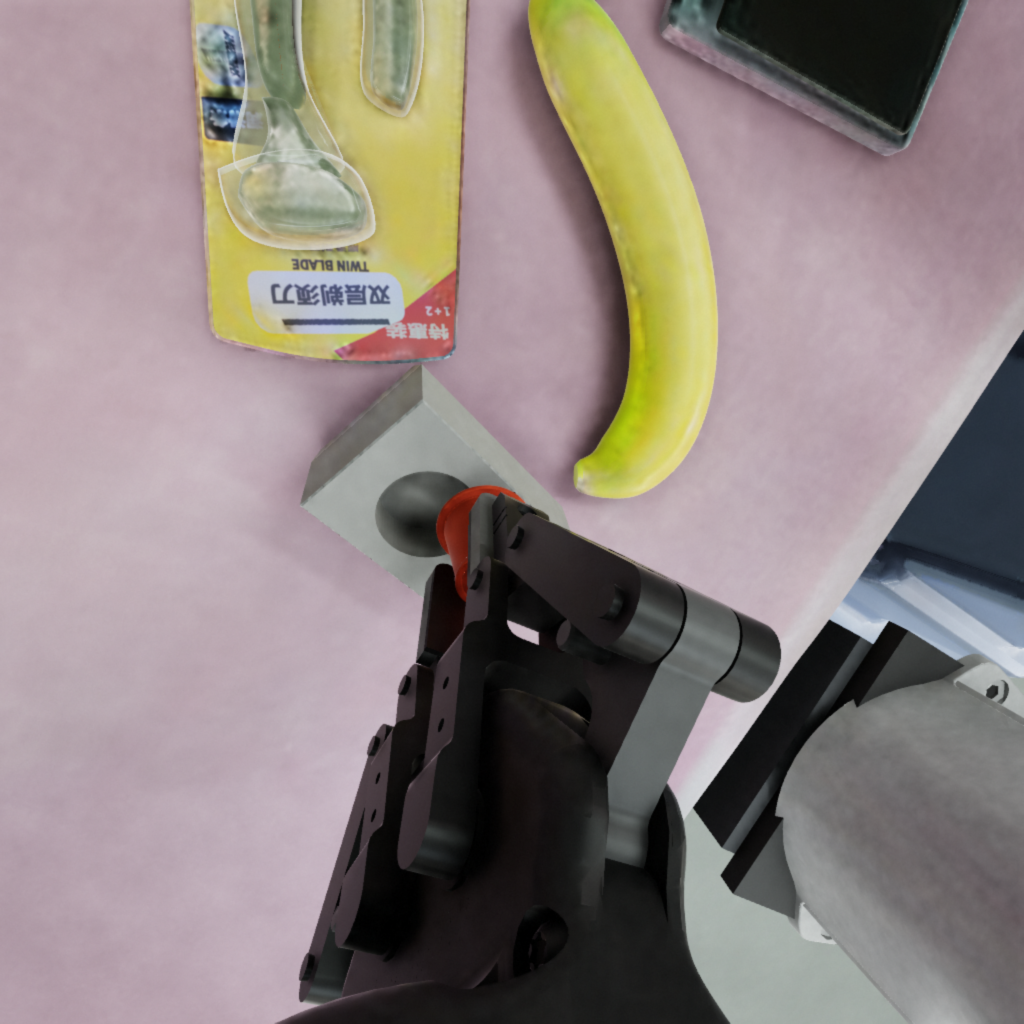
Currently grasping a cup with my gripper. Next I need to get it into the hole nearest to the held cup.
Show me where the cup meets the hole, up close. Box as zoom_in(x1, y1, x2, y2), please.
zoom_in(340, 380, 660, 700)
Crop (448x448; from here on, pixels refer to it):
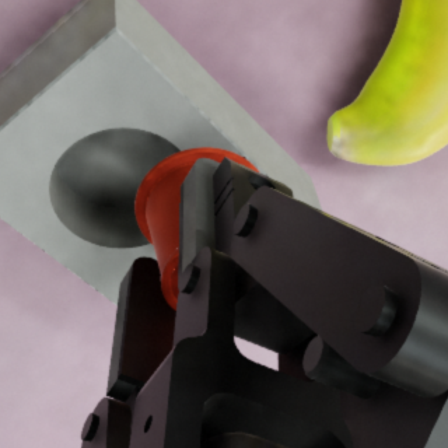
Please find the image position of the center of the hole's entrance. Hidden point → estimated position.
[123, 190]
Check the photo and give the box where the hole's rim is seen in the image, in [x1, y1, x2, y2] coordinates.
[49, 127, 195, 248]
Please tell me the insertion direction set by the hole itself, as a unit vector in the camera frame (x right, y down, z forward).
[-0.13, -0.56, 0.82]
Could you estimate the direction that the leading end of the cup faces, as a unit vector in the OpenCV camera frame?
[-0.12, -0.55, 0.82]
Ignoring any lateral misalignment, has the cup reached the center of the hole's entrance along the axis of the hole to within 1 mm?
No
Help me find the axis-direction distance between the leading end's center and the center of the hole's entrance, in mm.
7.7
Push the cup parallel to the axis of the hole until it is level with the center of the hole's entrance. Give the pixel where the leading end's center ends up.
[199, 184]
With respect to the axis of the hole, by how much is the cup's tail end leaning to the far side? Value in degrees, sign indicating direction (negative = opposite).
-0.2
